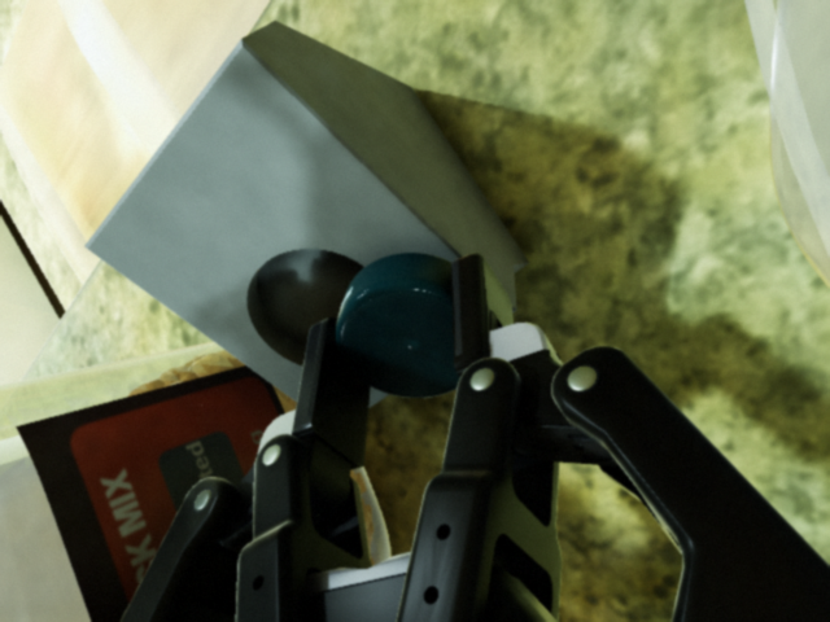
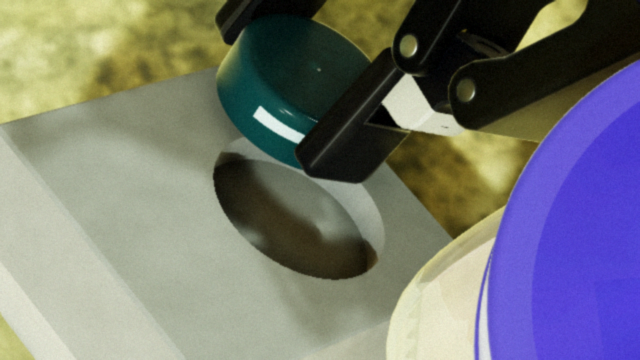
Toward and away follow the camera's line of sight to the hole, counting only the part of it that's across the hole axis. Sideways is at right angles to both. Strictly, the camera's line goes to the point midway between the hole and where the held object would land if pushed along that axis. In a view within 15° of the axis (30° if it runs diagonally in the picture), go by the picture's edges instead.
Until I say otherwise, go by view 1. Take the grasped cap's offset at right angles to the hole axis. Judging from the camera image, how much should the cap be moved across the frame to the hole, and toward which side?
25.9 mm toward the left

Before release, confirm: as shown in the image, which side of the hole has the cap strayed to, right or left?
Right

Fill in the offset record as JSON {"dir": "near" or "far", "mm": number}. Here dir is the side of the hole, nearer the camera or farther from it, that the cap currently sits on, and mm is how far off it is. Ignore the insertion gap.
{"dir": "near", "mm": 12.1}

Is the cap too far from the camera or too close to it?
Too close to the camera, by 12.1 mm.

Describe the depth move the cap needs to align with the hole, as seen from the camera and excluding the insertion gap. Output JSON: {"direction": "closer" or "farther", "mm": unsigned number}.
{"direction": "farther", "mm": 12.1}
